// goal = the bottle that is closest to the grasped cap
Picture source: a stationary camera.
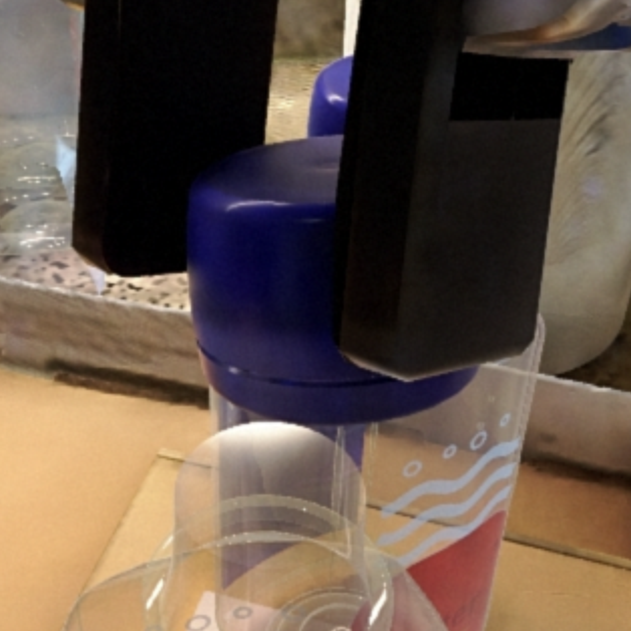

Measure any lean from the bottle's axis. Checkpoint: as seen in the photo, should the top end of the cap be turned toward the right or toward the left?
right
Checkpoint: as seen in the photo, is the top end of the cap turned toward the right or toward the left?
left
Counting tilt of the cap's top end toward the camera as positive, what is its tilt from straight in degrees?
-15.1°
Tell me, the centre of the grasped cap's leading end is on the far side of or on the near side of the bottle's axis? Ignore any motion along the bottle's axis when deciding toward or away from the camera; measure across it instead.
far side
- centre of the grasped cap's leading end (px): [341, 361]
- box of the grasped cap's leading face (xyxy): [203, 308, 482, 429]
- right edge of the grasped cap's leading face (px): [482, 355]
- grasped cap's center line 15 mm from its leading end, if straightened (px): [349, 246]
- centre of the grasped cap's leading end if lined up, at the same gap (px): [272, 363]
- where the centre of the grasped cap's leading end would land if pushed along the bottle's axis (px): [332, 488]
